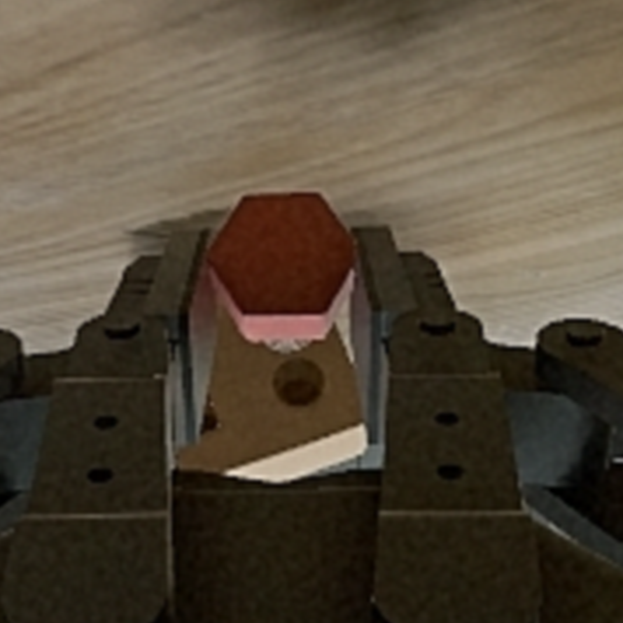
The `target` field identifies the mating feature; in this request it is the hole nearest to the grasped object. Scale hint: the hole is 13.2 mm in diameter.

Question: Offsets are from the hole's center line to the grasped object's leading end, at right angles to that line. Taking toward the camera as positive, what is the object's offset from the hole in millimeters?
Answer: 3.9 mm

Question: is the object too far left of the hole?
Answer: yes
